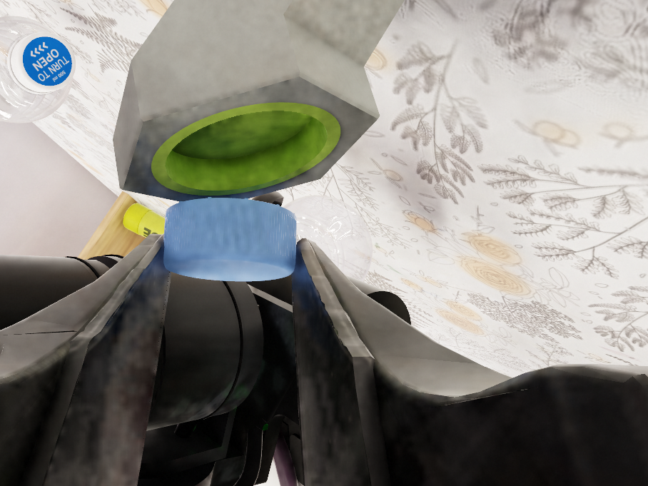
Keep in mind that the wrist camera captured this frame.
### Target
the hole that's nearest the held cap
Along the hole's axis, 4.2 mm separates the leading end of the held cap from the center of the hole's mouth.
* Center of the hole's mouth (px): [247, 155]
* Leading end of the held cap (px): [231, 216]
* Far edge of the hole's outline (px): [252, 186]
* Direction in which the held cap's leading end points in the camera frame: [0.04, -0.96, 0.28]
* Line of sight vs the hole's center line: 64.6°
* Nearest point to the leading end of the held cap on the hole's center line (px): [251, 172]
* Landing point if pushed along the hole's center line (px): [228, 200]

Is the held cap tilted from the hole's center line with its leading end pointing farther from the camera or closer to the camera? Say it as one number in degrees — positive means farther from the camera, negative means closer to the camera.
-3.7

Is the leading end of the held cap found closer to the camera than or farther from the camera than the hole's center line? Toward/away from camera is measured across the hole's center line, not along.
Farther

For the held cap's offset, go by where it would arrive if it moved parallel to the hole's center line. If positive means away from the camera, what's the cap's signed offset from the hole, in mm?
+23.6 mm

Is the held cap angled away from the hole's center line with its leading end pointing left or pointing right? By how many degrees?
14.4° right

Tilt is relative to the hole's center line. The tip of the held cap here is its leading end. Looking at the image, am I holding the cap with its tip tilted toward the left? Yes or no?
No
